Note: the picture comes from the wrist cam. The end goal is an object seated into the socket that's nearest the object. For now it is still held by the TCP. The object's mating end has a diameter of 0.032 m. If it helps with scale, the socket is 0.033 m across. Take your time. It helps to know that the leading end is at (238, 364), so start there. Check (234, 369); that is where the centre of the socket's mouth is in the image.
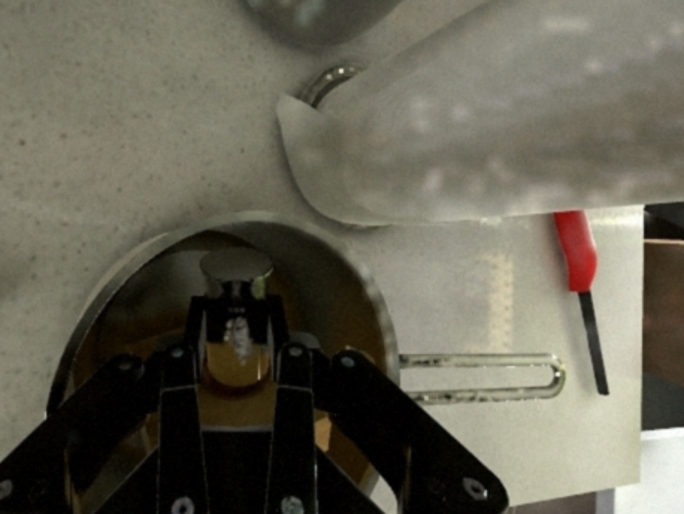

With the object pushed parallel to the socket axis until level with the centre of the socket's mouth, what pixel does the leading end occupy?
(238, 368)
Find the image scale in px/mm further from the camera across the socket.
1.5
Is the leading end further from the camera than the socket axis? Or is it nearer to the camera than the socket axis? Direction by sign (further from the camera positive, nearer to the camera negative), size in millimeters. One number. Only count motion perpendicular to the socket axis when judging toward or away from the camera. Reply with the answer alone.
0
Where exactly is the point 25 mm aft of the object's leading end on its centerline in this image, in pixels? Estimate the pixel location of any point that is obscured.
(237, 324)
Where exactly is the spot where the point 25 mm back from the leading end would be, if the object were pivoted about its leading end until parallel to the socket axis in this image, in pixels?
(237, 326)
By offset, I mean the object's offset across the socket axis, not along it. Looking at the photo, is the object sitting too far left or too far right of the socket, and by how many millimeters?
Too far right, 2 mm
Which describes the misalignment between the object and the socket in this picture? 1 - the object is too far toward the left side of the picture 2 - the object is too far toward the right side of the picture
2
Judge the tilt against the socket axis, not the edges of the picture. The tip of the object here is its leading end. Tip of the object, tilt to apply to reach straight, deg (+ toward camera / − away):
-4°
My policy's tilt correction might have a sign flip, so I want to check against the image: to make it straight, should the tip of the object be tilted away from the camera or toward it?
The tip should be tilted away from the camera.
